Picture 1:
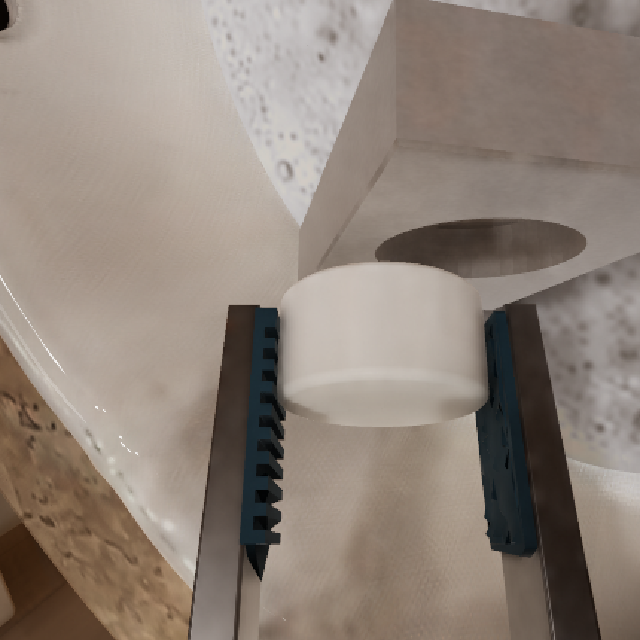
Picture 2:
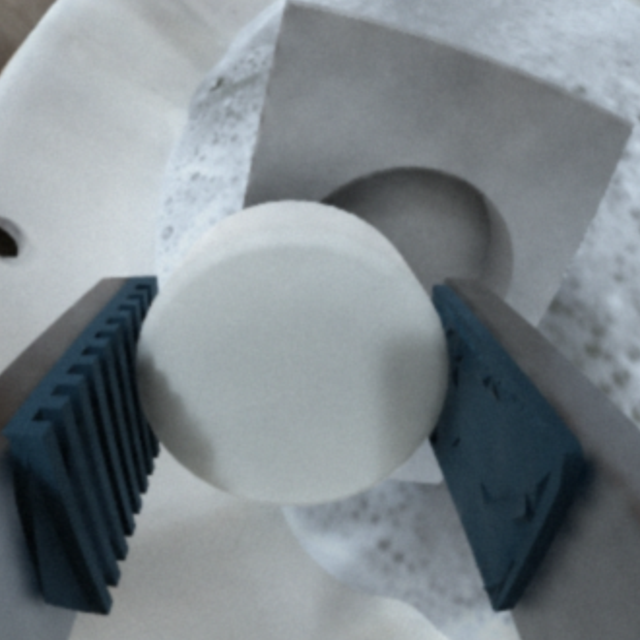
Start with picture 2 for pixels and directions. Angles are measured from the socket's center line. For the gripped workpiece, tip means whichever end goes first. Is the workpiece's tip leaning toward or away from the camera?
It's leaning away from the camera.
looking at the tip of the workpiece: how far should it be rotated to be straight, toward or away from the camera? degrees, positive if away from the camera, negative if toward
-12.4°
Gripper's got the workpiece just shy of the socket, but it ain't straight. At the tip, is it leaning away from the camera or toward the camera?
Away
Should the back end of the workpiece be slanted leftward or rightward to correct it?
It should be slanted leftward.
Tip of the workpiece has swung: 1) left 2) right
1
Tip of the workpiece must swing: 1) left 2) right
2
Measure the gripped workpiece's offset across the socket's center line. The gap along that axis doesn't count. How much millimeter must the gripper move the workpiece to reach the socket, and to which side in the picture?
19.8 mm to the right
